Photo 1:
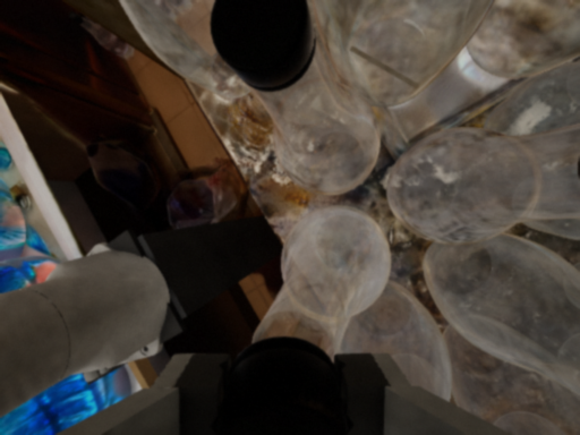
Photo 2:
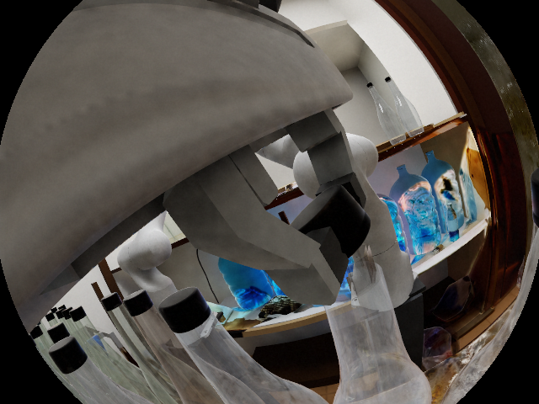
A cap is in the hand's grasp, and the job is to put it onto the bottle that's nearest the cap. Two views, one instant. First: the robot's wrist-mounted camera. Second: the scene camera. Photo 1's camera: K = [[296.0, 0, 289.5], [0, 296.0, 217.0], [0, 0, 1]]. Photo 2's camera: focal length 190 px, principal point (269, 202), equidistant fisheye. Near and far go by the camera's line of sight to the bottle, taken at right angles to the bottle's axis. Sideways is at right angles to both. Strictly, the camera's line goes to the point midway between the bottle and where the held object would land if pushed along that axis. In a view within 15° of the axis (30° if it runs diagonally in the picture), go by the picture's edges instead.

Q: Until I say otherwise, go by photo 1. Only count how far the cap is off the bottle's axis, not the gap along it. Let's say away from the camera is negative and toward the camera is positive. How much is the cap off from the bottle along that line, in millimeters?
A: +3.3 mm
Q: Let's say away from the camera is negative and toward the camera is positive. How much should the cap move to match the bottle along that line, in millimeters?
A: -3.3 mm
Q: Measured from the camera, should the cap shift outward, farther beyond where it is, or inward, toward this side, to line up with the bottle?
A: Outward
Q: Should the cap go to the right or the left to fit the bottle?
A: It should go to the left.
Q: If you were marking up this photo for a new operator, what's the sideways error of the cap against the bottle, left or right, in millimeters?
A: Right, 0.9 mm
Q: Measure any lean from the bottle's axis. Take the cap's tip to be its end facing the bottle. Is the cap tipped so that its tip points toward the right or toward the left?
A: Its tip points toward the left.
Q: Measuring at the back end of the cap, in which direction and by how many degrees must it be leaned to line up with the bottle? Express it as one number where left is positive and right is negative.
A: +19°
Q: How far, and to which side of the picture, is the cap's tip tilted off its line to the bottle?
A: 19° to the left
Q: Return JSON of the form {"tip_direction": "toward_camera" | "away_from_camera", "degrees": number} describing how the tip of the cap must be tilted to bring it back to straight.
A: {"tip_direction": "away_from_camera", "degrees": 9}
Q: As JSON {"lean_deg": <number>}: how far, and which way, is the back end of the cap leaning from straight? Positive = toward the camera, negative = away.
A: {"lean_deg": -9}
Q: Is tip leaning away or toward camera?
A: toward
